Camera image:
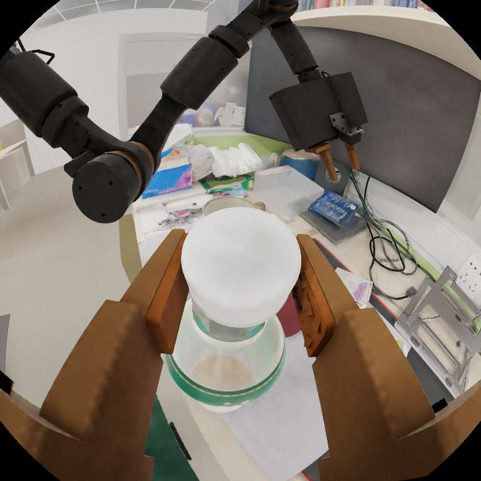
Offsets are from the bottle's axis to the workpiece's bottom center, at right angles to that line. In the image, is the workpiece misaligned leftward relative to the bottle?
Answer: No
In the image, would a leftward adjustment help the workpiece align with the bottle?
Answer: Yes
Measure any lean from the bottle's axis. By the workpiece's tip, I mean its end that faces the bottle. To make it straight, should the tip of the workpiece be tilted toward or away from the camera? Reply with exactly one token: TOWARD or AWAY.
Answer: TOWARD
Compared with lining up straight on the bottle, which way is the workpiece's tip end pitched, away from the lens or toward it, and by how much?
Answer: Away from the lens, 15°
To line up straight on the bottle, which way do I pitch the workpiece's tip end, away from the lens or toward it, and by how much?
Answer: Toward the lens, 15°
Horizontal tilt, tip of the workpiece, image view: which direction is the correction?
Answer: Left
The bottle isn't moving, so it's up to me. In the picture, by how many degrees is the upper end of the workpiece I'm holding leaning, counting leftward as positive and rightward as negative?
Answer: 2°
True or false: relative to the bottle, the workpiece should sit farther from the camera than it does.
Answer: False
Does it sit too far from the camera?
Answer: Yes.
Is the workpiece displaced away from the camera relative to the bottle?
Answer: Yes
